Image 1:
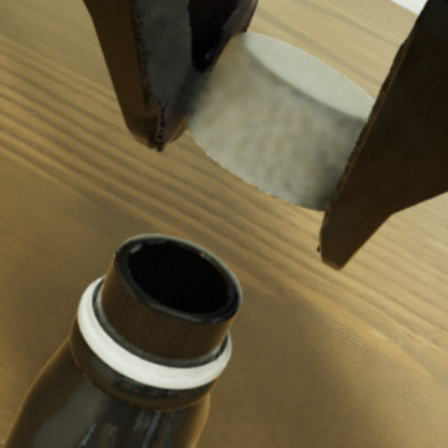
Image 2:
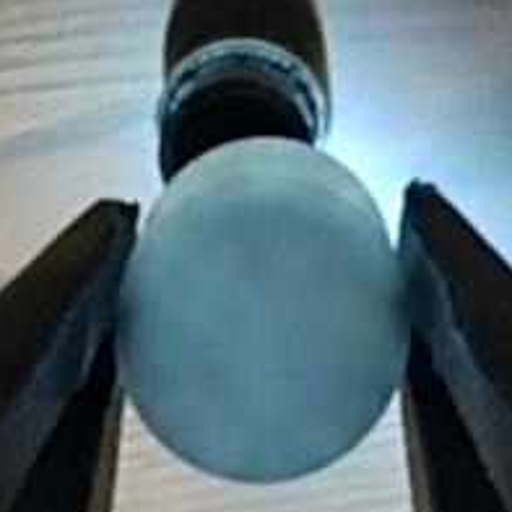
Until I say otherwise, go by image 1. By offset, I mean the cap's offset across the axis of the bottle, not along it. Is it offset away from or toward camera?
Toward
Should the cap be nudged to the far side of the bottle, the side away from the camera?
Yes
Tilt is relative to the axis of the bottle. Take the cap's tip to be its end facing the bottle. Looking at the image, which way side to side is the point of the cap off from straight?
Left
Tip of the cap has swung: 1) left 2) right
1
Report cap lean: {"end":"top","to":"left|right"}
{"end":"top","to":"right"}
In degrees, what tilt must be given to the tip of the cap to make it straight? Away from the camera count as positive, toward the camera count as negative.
+10°
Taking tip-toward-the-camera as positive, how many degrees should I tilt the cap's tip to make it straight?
-10 degrees
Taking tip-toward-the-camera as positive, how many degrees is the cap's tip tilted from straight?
10 degrees
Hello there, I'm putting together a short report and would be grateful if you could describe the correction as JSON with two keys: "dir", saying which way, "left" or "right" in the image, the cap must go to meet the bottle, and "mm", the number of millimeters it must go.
{"dir": "left", "mm": 5.0}
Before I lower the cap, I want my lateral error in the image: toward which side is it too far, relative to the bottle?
The right.
